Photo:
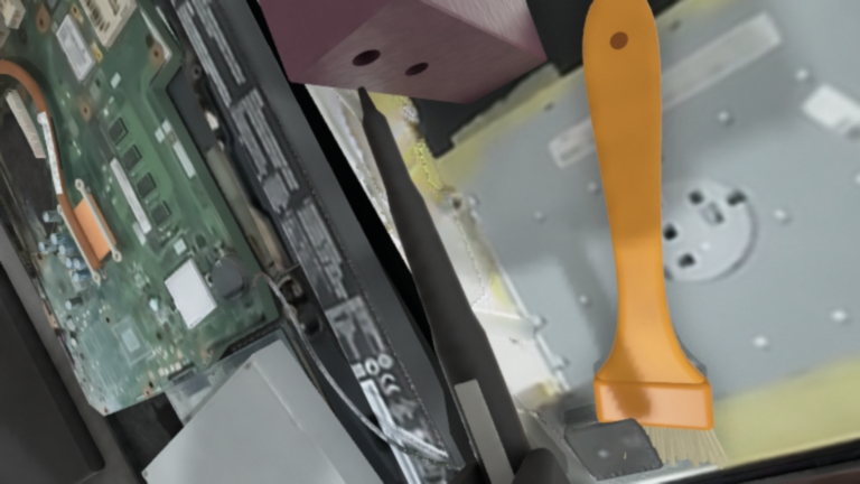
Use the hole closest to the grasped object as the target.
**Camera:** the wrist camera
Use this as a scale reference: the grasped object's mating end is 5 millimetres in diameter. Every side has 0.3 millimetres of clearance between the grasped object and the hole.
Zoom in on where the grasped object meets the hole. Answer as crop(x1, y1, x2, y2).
crop(270, 30, 500, 260)
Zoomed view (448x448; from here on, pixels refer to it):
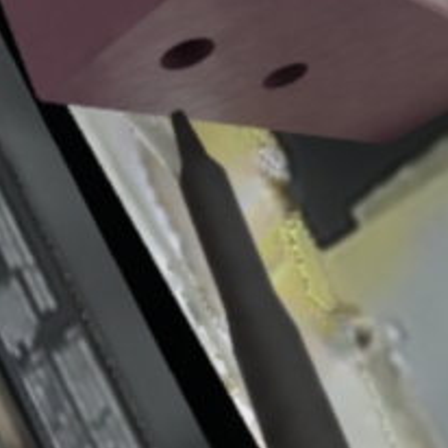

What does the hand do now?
Tilt the grasped object's rear end 8° away from the viewer, pivoting on its leading end. Shift the grasped object 3.0 mm to the right. Then slide it straight in.
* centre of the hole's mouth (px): (187, 54)
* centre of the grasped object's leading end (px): (176, 114)
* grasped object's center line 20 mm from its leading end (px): (250, 301)
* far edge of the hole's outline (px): (191, 66)
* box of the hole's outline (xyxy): [159, 37, 215, 69]
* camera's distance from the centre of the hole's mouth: 9.0 cm
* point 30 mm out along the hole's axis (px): (298, 345)
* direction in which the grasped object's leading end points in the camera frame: [-0.37, -0.92, 0.12]
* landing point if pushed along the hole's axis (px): (158, 66)
